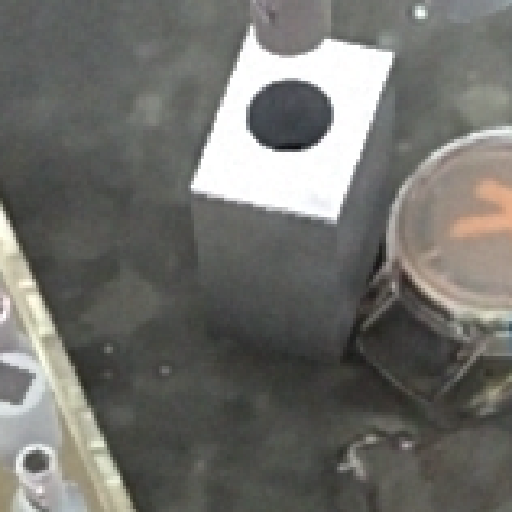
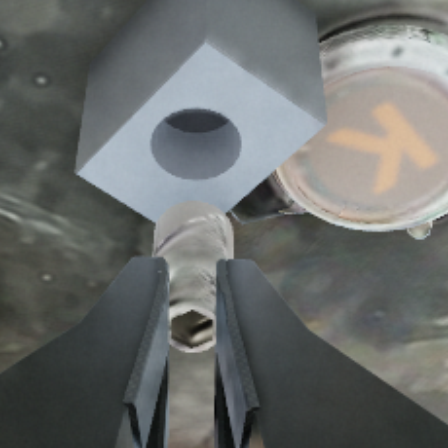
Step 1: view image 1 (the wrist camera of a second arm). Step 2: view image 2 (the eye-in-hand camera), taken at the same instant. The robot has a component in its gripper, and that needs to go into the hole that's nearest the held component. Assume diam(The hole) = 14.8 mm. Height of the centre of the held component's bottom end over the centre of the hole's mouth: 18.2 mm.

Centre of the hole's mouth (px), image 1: (289, 115)
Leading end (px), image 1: (292, 33)
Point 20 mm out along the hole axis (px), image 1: (285, 8)
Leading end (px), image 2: (193, 232)
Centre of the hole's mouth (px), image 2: (195, 145)
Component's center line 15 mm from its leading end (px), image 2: (192, 288)
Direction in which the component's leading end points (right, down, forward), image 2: [0.10, -0.51, 0.85]
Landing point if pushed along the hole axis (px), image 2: (195, 159)
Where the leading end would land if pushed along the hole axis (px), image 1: (296, 129)

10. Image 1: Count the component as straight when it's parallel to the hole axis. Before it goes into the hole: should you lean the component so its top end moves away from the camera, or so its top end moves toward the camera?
toward

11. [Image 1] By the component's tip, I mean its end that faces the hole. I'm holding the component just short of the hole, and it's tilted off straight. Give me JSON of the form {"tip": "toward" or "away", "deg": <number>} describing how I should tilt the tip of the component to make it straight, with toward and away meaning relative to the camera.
{"tip": "away", "deg": 9}

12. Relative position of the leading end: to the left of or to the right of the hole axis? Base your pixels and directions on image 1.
Right

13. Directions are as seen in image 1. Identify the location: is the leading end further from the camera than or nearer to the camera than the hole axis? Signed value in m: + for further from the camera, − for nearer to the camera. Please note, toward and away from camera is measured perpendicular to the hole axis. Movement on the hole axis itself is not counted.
-0.0028

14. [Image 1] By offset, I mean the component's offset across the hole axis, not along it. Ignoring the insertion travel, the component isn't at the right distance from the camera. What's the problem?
It's too close to the camera.

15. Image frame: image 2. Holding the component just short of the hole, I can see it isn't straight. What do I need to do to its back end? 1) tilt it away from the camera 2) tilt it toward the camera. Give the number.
1

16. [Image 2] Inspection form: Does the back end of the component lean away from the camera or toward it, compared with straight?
The back end leans 10° toward the camera.
